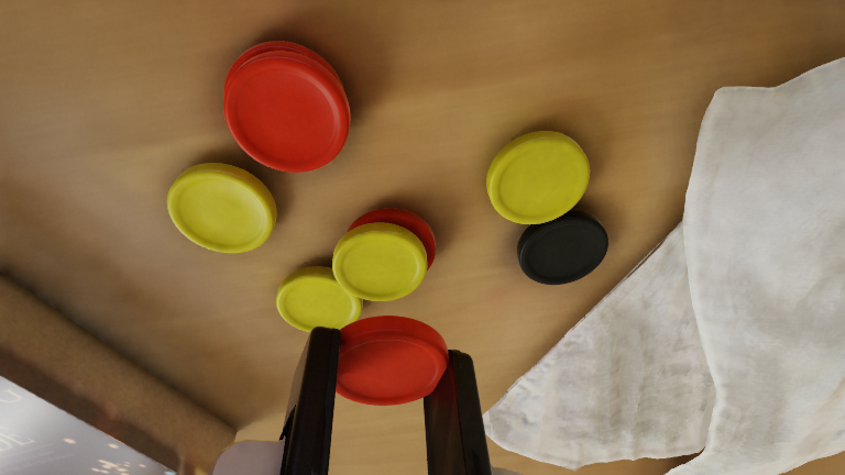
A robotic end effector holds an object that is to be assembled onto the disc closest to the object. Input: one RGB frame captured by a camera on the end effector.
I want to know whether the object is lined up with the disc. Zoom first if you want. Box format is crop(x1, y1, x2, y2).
crop(250, 130, 520, 400)
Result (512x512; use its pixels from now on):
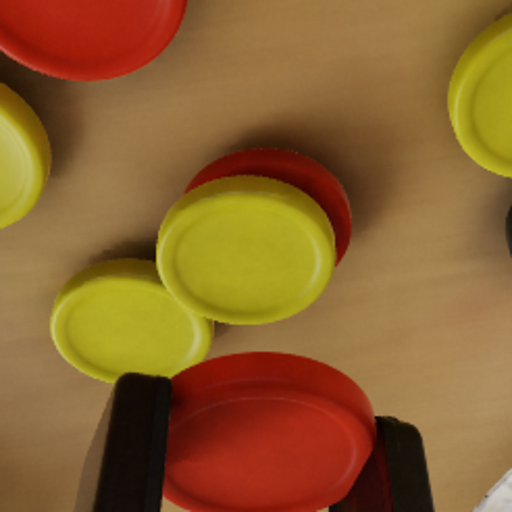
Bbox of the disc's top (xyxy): [155, 192, 336, 326]
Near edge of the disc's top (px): (247, 192)
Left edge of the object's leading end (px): (140, 427)
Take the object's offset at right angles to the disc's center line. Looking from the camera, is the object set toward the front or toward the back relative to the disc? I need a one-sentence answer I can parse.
It is set toward the front.
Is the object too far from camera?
No
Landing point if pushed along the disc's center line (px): (259, 241)
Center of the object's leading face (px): (258, 425)
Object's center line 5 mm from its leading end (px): (258, 456)
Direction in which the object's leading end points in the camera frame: [-0.07, -0.63, 0.77]
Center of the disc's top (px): (246, 264)
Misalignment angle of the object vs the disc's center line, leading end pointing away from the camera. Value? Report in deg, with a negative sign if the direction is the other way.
-1.4
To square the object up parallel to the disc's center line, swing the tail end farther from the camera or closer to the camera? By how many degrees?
Closer, 1.4°
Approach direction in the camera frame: [-0.06, -0.61, 0.79]
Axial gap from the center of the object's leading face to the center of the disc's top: 39 mm
